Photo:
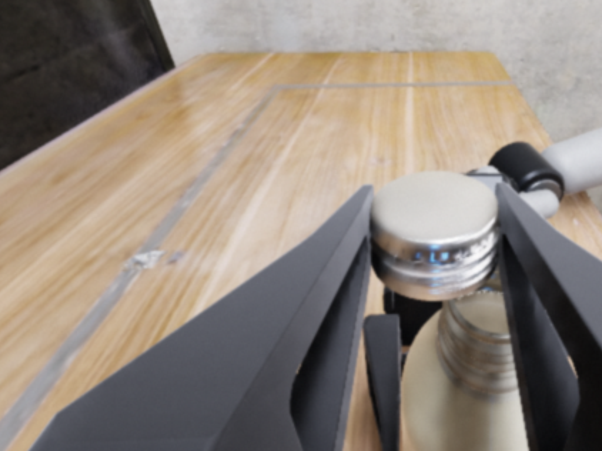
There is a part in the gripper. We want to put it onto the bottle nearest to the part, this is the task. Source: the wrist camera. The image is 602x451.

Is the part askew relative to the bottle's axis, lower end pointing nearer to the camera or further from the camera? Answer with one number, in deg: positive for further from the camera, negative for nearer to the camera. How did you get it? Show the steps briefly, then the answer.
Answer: If it were straight, the part would be seen about 43° from end-on
It's seen about 51° from end-on
Its tail end leans 51 - 43 = 8° further from the camera, so its lower end points nearer to the camera
Final answer: -8

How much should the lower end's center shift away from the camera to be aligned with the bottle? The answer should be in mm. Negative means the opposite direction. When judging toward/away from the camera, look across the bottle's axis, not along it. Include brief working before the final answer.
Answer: Lower end at (434, 249), bottle at (494, 289)
Gap along the axis ≈ 22.4 mm
Pushed straight on, it lands at (434, 299)
Its miss has a component of 16.6 px nearer to the camera
Scale that way ≈ 2.7 px/mm
Offset = 16.6 / 2.7 = 6.1 mm
Final answer: 6.1
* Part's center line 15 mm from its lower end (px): (434, 205)
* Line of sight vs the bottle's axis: 39°
